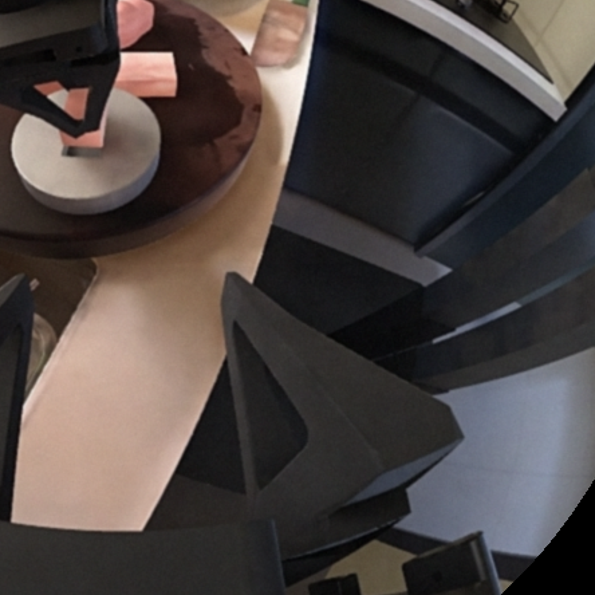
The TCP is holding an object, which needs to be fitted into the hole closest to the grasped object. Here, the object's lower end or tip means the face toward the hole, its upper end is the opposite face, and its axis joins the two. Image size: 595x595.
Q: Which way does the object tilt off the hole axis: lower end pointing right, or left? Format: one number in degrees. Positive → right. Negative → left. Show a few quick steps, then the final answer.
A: Lower end at (87, 124)
10 mm back along its center line: (85, 114)
If it were straight, that would be at (85, 114)
The difference has a component of 0.3 px left
At about 1.57 px/mm, that's 0.3 / 1.57 = 0.2 mm
Its upper end leans asin(0.2 / 10) = 1° that way, so its lower end points right
So: 1
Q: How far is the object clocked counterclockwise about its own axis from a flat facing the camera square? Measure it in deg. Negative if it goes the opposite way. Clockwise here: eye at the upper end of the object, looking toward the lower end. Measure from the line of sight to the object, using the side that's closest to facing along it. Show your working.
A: Across its lower end, its midline runs from (69, 123) to (105, 125)
Square to the camera, that would run from (68, 127) to (105, 121)
So it's rolled about 16° clockwise
So: -16
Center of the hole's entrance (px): (84, 133)
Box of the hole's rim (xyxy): [60, 112, 107, 158]
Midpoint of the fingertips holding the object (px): (86, 115)
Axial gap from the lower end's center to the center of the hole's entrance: 7.5 mm
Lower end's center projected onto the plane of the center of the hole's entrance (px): (88, 132)
